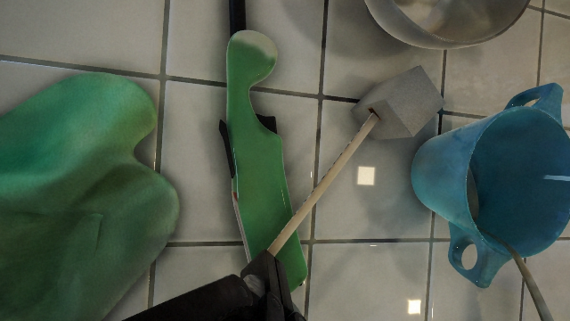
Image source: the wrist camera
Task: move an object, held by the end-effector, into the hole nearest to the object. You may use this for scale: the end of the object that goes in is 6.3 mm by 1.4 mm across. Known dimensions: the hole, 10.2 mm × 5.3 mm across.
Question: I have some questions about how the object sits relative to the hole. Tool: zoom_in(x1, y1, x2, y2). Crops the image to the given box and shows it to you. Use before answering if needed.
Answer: zoom_in(330, 80, 430, 180)
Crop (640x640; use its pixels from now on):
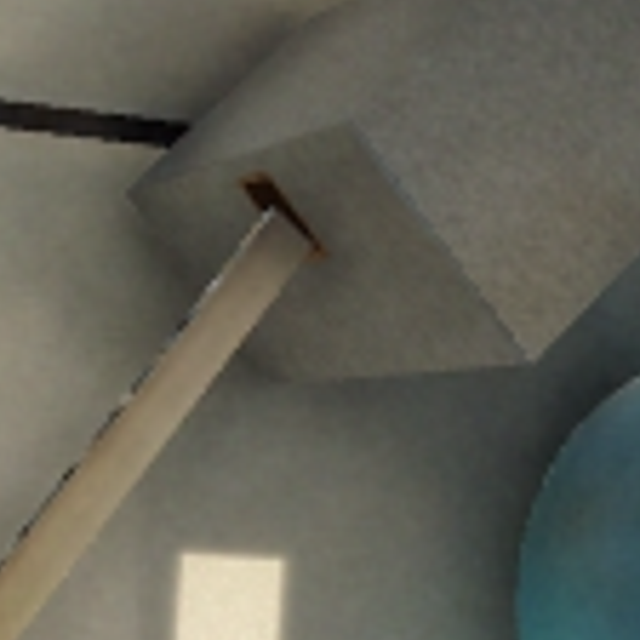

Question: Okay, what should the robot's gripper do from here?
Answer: Tilt the object's back end 8° toward the top of the picture and 2° further from the camera, pivoting on its leading end. Move the object 1.5 mm toward the top of the picture and 1.8 mm further from the camera. Then slide it straight in.

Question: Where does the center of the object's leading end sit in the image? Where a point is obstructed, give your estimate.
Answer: [291, 227]

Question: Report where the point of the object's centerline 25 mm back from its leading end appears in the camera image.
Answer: [161, 397]

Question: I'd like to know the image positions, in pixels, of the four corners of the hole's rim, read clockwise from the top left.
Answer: [241, 185], [268, 177], [323, 250], [295, 256]

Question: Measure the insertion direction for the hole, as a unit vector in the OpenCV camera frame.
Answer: [0.72, -0.67, 0.16]

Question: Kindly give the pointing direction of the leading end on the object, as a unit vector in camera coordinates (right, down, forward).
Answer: [0.62, -0.75, 0.21]

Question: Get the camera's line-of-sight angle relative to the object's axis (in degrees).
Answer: 59

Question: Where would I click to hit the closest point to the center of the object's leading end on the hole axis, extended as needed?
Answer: [275, 224]

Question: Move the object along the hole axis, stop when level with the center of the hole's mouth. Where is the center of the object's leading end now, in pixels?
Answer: [298, 220]

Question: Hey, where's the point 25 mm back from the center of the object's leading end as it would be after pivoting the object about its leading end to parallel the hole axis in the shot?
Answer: [135, 379]
